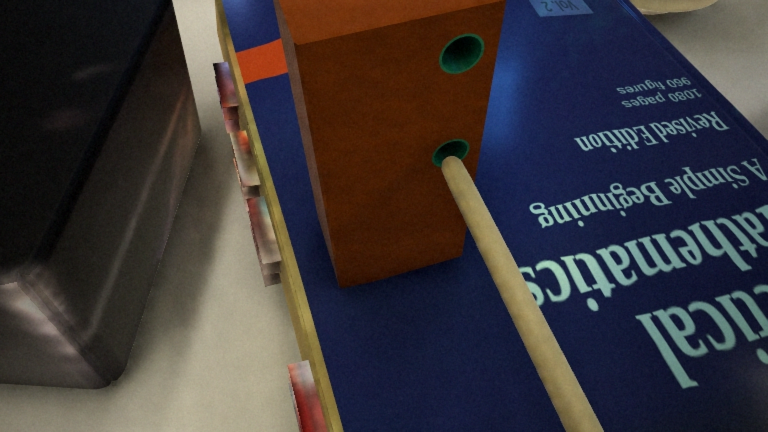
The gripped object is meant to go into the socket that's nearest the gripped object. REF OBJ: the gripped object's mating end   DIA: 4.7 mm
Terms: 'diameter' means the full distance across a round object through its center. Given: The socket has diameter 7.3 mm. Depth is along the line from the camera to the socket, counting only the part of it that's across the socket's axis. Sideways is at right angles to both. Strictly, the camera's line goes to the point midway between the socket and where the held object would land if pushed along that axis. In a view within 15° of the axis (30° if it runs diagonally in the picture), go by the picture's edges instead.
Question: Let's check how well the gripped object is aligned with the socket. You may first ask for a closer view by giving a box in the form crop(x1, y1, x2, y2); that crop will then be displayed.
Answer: crop(400, 110, 550, 260)
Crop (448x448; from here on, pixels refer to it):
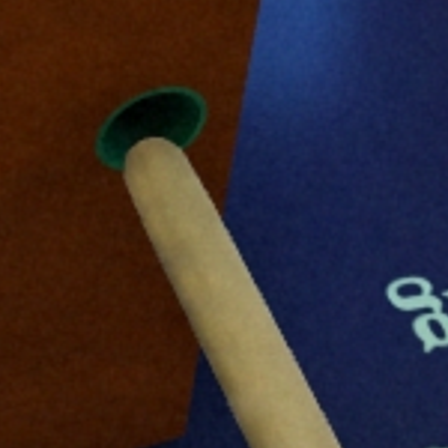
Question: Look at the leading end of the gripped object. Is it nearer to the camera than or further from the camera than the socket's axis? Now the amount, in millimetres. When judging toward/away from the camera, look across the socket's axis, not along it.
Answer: nearer, 3 mm
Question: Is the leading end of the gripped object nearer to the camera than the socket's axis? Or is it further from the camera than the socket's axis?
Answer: nearer
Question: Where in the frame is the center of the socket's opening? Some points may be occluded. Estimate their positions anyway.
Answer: [151, 129]
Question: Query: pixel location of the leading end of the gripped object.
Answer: [147, 154]
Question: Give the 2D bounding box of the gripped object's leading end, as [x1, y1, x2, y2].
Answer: [117, 131, 177, 176]
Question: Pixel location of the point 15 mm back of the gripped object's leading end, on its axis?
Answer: [233, 326]
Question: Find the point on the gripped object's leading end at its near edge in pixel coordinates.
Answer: [138, 136]
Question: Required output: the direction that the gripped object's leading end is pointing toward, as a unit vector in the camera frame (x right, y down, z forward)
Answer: [-0.29, -0.77, 0.57]
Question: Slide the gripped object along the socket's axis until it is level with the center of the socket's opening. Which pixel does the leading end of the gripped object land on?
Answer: [125, 109]
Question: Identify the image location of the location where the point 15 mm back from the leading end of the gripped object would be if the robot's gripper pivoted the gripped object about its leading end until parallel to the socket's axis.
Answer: [234, 328]
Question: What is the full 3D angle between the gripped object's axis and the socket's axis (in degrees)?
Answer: 1 degree
